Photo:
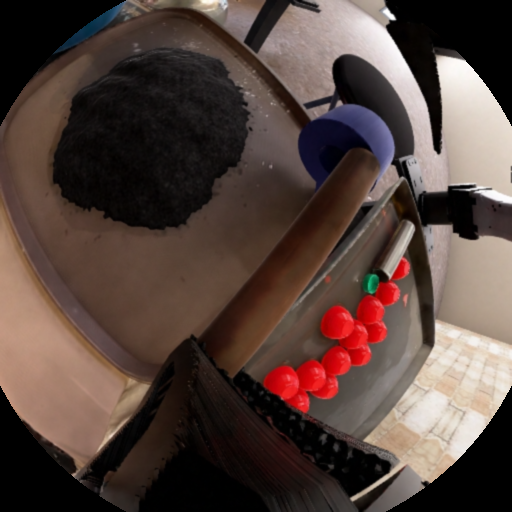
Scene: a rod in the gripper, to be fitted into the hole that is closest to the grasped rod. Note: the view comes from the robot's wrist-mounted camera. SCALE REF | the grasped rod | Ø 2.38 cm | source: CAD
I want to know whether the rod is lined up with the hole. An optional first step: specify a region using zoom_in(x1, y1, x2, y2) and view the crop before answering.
zoom_in(220, 70, 410, 260)
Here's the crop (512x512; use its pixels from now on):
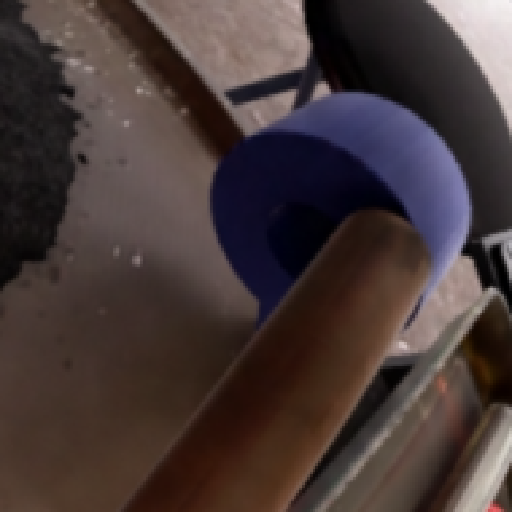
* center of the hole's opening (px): (308, 247)
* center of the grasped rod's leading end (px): (386, 251)
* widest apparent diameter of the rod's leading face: 103 px
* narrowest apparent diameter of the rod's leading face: 75 px
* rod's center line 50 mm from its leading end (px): (290, 392)
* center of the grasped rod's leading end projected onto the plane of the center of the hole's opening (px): (391, 245)
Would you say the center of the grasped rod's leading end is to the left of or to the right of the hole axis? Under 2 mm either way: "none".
right
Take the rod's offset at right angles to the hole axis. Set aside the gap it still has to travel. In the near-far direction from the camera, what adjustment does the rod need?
Move it farther from the camera.
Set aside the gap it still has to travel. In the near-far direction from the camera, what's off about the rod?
It's too near the camera.
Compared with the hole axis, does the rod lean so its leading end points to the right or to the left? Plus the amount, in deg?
left, 4.8 deg
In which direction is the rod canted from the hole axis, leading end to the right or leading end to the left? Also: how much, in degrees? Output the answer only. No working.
left, 4.8 deg
